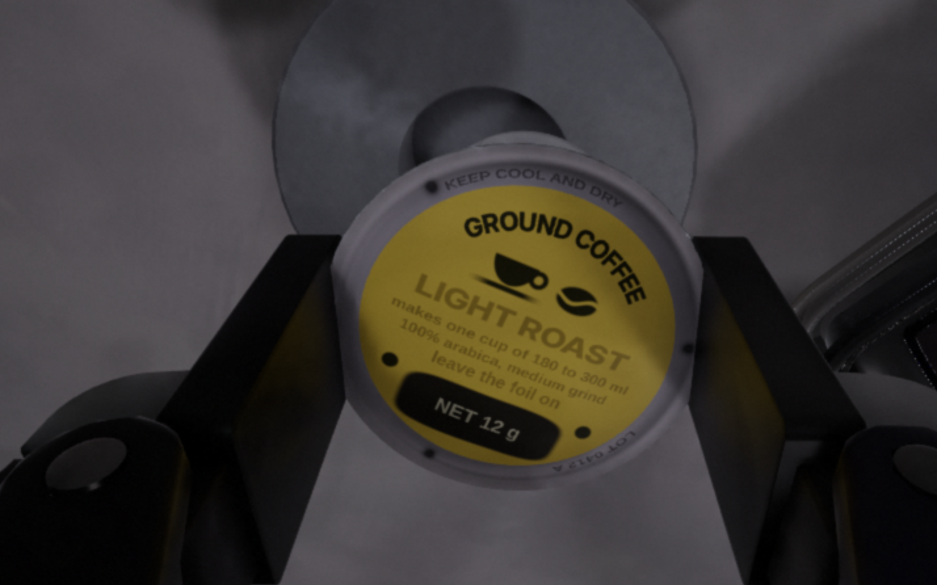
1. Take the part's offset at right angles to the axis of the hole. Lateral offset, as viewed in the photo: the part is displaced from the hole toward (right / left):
Right
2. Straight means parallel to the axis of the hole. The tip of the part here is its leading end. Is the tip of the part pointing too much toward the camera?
No
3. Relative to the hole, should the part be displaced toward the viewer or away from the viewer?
Away from the viewer
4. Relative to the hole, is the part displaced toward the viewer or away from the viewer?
Toward the viewer
